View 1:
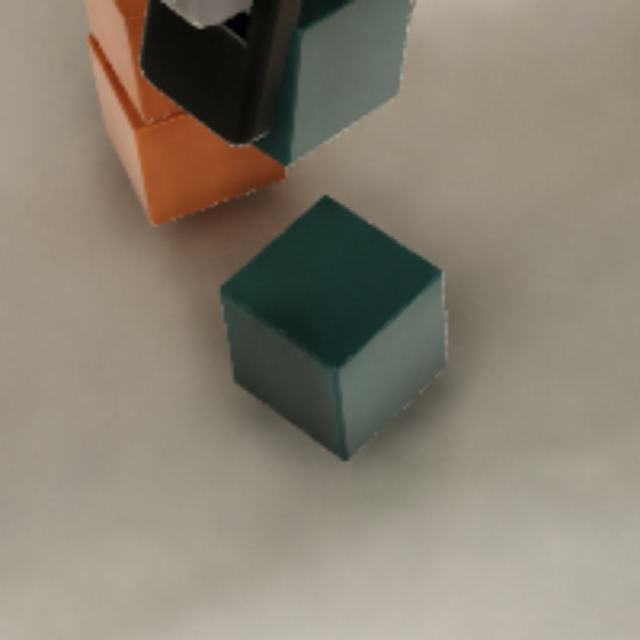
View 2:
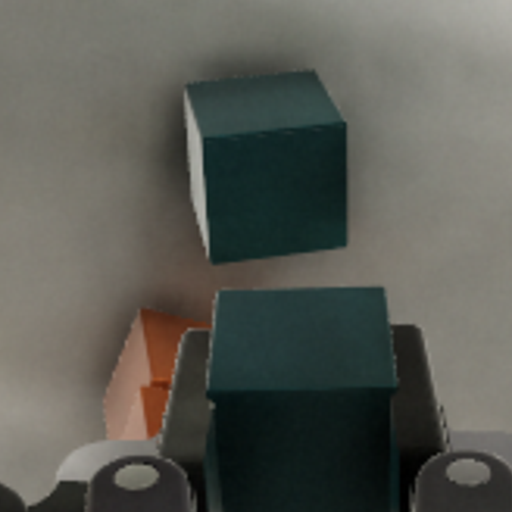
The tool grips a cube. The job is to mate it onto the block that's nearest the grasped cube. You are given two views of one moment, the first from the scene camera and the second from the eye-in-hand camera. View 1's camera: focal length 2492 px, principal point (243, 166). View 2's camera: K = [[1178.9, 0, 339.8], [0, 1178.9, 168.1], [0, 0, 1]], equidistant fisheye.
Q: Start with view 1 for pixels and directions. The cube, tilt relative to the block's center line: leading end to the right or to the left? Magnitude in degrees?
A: Left, 9°
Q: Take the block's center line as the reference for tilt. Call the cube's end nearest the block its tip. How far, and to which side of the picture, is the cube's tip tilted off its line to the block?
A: 9° to the left
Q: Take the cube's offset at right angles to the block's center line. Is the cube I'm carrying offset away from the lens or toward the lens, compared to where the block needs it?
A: It's offset away from the lens.
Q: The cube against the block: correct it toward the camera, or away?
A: toward the camera
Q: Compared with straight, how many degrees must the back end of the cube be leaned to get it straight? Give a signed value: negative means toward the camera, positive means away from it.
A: -8°
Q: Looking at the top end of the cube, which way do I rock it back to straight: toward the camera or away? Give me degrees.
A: Toward the camera, 8°
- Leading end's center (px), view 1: (281, 92)
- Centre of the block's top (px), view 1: (330, 278)
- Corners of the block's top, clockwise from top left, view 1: (214, 287), (325, 190), (446, 269), (335, 372)
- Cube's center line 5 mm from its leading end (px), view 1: (284, 65)
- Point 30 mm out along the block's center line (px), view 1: (315, 152)
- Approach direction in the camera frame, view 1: [0.10, 0.65, 0.75]
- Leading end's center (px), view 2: (303, 355)
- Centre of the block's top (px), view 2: (277, 196)
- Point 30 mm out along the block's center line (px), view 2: (316, 287)
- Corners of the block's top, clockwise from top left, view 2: (200, 138), (349, 121), (349, 249), (209, 268)
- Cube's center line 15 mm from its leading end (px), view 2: (303, 415)
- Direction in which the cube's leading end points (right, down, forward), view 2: [-0.03, -0.45, 0.89]
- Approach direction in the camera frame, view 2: [-0.24, -0.44, 0.86]
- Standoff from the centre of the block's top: 34.2 mm
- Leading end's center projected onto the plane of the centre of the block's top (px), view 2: (262, 244)
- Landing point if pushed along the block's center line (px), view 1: (300, 236)
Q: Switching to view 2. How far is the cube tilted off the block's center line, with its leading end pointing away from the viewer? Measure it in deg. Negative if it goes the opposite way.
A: 4
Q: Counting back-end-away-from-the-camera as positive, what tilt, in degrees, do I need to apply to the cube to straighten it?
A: 4 degrees
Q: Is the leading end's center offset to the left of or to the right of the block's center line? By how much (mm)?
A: Left, 5.7 mm
